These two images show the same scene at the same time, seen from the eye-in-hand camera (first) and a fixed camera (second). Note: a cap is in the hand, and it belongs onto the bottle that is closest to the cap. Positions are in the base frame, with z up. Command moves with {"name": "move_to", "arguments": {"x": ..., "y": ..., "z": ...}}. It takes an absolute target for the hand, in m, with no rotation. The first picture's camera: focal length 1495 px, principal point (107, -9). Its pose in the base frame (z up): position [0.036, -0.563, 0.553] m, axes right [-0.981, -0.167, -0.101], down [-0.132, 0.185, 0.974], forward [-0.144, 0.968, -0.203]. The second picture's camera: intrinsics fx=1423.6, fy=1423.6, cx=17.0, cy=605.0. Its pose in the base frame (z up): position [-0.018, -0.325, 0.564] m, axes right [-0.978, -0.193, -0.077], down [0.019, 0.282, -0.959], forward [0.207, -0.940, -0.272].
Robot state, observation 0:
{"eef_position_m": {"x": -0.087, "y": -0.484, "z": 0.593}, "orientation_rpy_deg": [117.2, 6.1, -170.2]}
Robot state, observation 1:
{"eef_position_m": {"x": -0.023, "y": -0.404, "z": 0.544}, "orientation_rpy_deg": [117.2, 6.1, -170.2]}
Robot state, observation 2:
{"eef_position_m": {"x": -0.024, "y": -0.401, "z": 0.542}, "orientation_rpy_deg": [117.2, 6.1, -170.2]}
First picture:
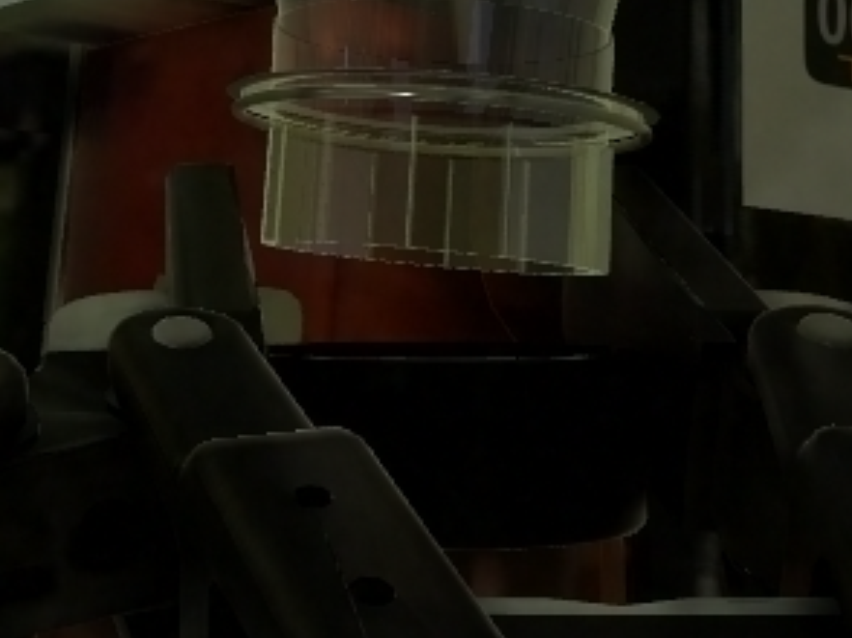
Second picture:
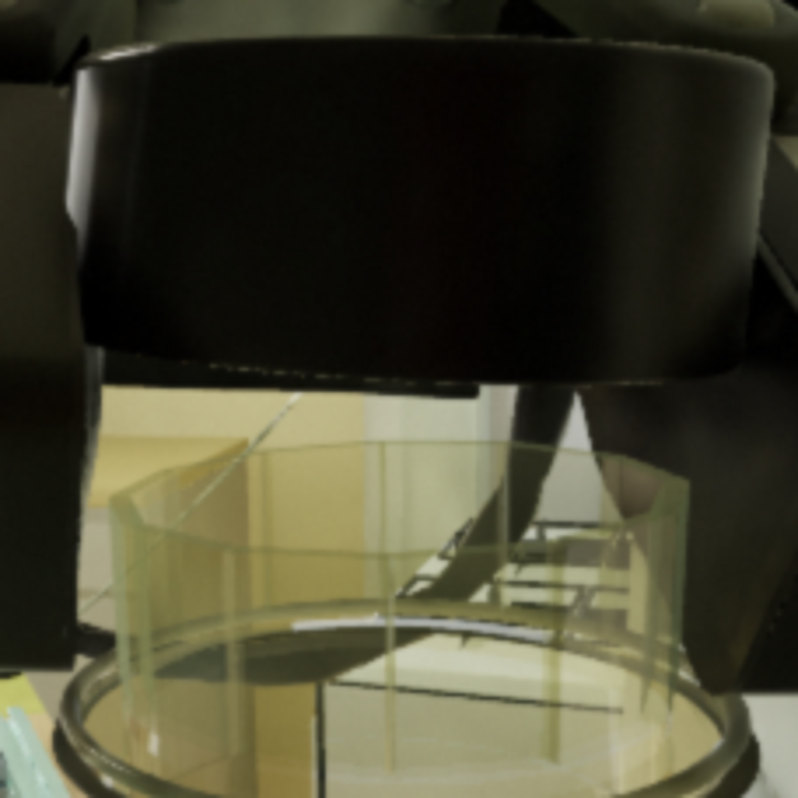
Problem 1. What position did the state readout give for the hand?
{"x": -0.024, "y": -0.401, "z": 0.542}
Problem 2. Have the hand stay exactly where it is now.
{"name": "move_to", "arguments": {"x": -0.024, "y": -0.401, "z": 0.542}}
